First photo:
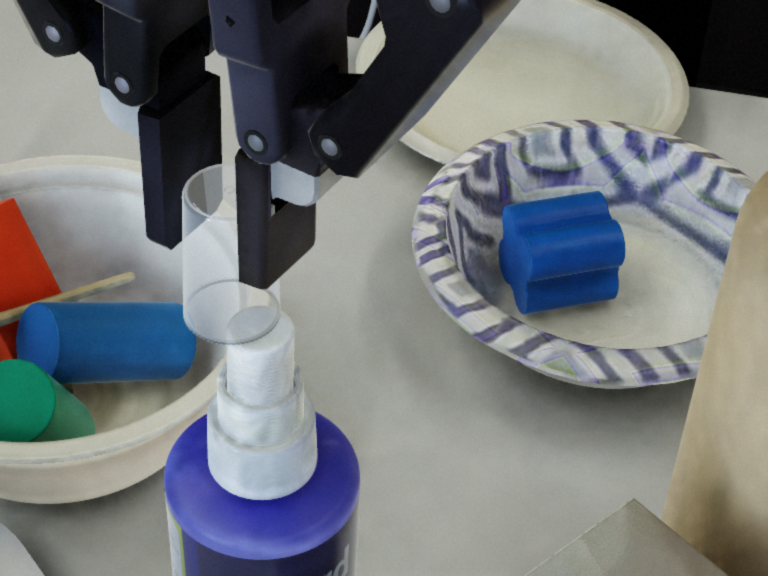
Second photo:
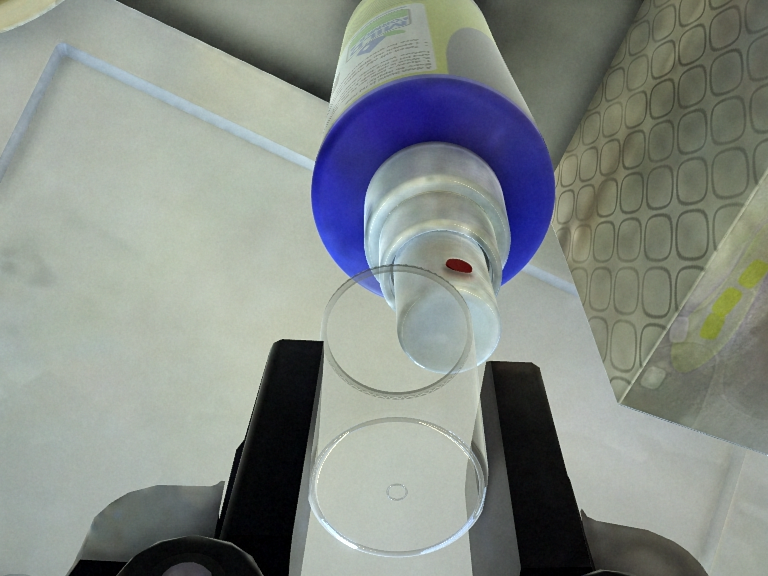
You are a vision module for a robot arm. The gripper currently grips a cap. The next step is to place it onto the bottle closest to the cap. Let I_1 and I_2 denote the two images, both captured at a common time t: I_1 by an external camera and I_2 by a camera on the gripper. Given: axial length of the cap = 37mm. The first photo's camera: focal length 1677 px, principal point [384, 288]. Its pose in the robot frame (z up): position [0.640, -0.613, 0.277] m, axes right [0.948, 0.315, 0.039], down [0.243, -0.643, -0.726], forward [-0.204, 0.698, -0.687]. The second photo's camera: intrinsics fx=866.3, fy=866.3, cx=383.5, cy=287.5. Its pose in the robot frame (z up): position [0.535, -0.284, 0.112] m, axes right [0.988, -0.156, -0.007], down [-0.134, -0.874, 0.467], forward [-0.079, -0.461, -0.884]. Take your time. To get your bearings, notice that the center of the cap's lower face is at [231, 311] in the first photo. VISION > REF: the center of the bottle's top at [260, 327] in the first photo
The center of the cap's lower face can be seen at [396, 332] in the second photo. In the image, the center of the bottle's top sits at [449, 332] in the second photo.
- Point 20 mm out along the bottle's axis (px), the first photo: [259, 265]
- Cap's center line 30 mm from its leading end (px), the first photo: [229, 213]
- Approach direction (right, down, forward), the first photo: [-0.04, 0.73, 0.69]
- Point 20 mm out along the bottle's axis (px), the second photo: [458, 410]
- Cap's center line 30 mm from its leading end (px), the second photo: [396, 454]
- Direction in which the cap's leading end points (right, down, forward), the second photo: [0.01, -0.44, 0.90]
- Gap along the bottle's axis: 0.9 mm
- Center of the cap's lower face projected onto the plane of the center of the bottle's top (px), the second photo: [396, 329]
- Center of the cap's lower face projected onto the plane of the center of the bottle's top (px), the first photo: [232, 314]

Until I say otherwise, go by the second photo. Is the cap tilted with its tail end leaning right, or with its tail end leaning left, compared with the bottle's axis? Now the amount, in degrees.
Left, 0.2°

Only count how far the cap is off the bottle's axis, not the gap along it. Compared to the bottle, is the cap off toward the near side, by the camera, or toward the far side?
Toward the near side, 1.1 mm.

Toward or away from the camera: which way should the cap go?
Away from the camera

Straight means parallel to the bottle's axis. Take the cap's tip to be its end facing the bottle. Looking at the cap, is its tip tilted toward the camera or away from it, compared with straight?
away

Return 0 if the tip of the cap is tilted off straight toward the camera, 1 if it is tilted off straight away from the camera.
1

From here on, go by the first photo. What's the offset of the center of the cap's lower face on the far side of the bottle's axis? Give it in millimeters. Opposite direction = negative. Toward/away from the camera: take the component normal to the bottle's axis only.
4.7
